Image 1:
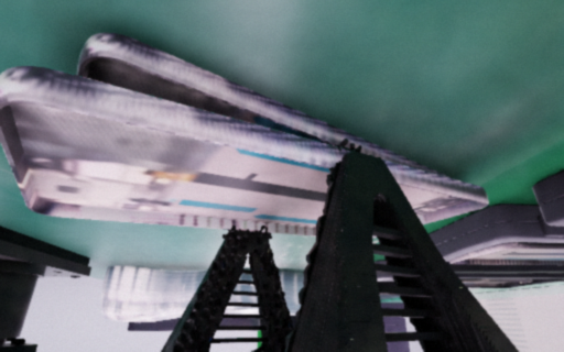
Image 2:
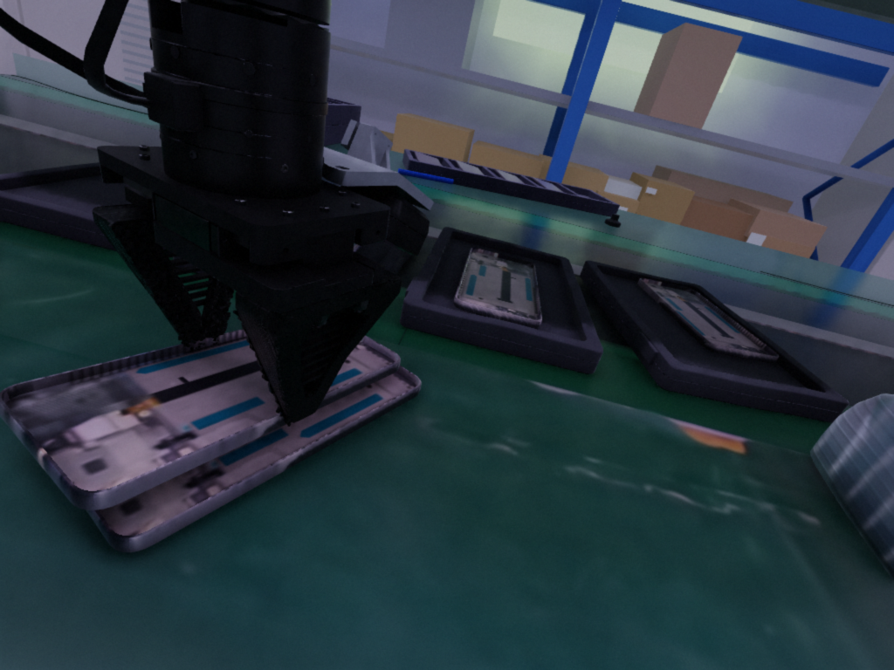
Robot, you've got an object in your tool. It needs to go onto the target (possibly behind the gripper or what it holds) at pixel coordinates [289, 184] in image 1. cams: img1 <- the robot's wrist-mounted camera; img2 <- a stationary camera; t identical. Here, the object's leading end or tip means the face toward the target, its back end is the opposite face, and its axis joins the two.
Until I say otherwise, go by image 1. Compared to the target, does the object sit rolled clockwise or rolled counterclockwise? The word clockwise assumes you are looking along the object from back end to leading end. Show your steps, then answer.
Across its leading end, its midline runs from (20, 147) to (417, 211)
Matched to the target, that would run from (18, 139) to (409, 213)
So it's rolled about 3° counterclockwise
Answer: Counterclockwise

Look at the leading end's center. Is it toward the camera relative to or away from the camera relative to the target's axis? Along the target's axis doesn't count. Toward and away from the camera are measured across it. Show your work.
Image 1: leading end at (287, 190), target at (289, 184)
Image 2: leading end at (245, 384), target at (271, 401)
Let g be the gap along the axis, d the offset away from image 1's camera, and s the offset to the right in image 1
s ≈ -0.6 mm
In image 1 it looks 2.4 mm out along the axis: 0.92 g + 0.39 d = 2.4
In image 2 it looks -12.6 mm across the axis (right is positive): 0.95 d + 0.3 s = -12.6
Solving: g = 8.2 mm, d = -13.1 mm
Answer: Toward

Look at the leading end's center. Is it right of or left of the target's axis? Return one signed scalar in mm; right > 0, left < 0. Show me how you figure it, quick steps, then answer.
Leading end at (287, 190), target at (289, 184)
Gap along the axis ≈ 8.2 mm
Pushed straight on, it lands at (287, 171)
Its miss has a component of 1.5 px left
Scale that way ≈ 2.32 px/mm
Offset = 1.5 / 2.32 = 0.6 mm
Answer: -0.6

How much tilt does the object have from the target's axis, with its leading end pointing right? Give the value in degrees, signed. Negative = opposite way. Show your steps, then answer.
Leading end at (287, 190)
10 mm back along its center line: (289, 214)
If it were straight, that would be at (287, 214)
The difference has a component of 1.4 px right
At about 2.59 px/mm, that's 1.4 / 2.59 = 0.5 mm
Its back end leans asin(0.5 / 10) = 3° that way, so its leading end points left
Answer: -3

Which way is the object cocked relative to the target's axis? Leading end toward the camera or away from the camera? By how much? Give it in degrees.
1° toward

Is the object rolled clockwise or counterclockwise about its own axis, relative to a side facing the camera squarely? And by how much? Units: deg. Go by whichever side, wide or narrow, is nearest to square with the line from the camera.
34° clockwise
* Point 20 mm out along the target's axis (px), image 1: (289, 227)
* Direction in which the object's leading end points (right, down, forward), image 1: [-0.06, -0.92, 0.39]
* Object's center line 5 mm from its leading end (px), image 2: (245, 375)
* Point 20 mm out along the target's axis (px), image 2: (272, 368)
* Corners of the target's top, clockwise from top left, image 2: (34, 429), (344, 328), (428, 382), (118, 551)
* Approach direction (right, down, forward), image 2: [-0.22, 0.86, 0.46]
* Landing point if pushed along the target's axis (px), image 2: (245, 396)

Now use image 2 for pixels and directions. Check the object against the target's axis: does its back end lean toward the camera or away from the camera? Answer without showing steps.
Away

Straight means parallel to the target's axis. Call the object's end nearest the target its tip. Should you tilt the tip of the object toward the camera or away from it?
away
